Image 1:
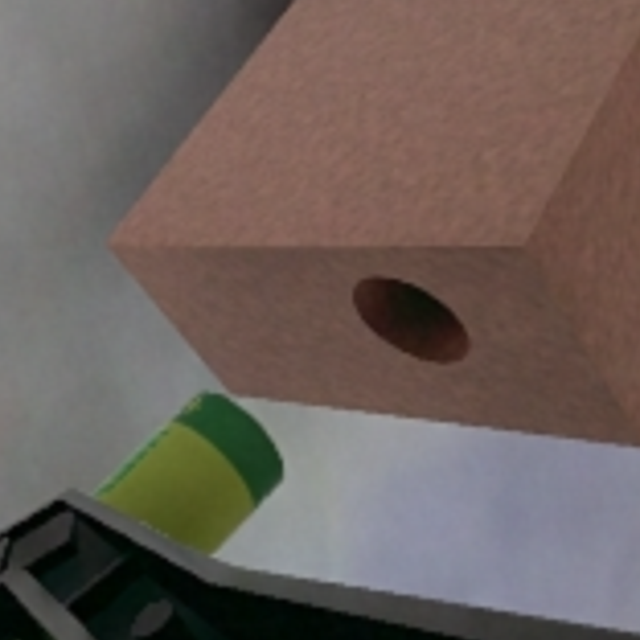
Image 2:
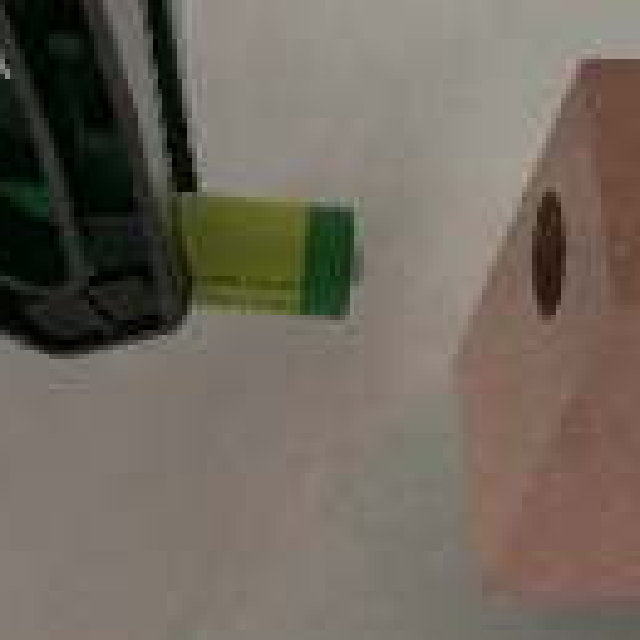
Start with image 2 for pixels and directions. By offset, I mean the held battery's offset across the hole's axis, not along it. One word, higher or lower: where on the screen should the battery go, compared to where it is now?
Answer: higher

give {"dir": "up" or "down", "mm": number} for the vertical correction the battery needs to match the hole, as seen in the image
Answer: {"dir": "up", "mm": 1.2}

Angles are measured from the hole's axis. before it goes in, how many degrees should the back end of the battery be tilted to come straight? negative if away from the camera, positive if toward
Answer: +11°

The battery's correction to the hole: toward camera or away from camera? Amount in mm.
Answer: Toward camera, 7.7 mm.

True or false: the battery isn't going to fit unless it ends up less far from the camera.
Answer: True

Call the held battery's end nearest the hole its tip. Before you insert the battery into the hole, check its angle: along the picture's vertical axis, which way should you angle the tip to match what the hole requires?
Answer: Up
